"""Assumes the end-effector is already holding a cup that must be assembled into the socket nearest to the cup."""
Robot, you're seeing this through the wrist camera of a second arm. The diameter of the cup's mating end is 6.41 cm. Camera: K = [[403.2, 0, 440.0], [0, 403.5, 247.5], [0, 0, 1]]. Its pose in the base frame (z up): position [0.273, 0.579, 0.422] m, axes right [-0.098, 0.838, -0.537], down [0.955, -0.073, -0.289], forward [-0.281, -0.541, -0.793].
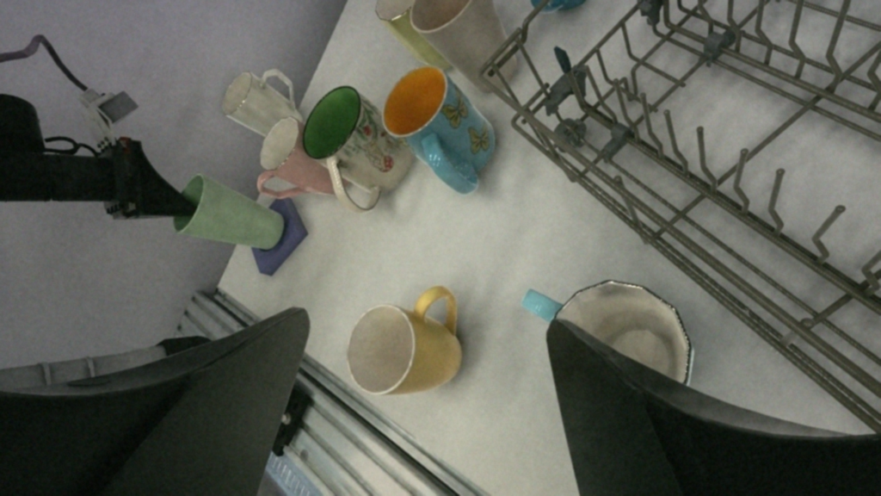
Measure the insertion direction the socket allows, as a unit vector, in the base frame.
[0.00, 0.00, -1.00]

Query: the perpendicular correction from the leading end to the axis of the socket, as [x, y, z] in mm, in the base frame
[-2.1, -13.7, 0.0]

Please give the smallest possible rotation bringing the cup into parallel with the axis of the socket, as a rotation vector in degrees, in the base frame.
[-4, 0, 0]

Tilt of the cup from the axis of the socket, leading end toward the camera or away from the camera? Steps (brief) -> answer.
If it were straight, the cup would be seen about 59° from end-on
It's seen about 63° from end-on
Its rear end leans 63 - 59 = 4° away from the camera, so its leading end points toward the camera
Answer: toward

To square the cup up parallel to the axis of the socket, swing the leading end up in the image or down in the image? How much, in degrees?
down, 1°

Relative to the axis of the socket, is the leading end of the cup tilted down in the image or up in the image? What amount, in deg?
up, 1°
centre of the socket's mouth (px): [270, 231]
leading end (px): [273, 231]
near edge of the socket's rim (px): [281, 236]
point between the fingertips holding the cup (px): [196, 206]
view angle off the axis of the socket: 59°
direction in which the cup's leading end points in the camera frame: [0.59, 0.28, 0.75]
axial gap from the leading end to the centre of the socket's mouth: 3.1 mm
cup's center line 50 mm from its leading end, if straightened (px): [244, 221]
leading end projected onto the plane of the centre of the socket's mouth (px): [275, 232]
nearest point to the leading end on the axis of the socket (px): [268, 231]
